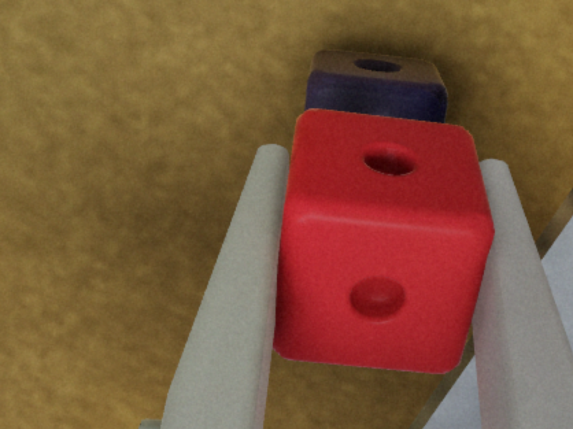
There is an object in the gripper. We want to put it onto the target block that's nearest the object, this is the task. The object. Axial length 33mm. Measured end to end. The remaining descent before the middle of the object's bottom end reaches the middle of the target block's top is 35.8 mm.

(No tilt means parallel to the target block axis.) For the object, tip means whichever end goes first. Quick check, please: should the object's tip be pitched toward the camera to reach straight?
No
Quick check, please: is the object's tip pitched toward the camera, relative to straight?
Yes
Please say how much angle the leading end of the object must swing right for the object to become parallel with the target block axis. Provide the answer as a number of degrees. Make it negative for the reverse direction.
-1
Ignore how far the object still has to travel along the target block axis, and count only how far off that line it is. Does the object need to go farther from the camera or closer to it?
Farther from the camera, by 5.0 mm.
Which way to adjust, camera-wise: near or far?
Far.
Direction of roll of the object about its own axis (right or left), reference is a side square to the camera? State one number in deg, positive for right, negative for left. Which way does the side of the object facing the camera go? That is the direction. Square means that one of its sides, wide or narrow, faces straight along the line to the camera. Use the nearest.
10
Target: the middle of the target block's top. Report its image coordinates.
(371, 150)
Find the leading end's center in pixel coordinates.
(374, 184)
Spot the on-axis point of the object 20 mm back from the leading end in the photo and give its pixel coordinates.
(376, 248)
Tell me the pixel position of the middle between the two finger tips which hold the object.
(379, 184)
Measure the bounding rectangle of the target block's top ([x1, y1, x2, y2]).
[296, 77, 448, 219]
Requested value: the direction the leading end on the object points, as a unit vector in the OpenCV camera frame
[-0.01, -0.48, 0.88]
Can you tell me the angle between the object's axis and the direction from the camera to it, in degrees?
34
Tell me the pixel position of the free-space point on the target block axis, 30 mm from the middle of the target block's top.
(374, 197)
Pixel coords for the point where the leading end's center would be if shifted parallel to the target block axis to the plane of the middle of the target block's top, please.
(370, 130)
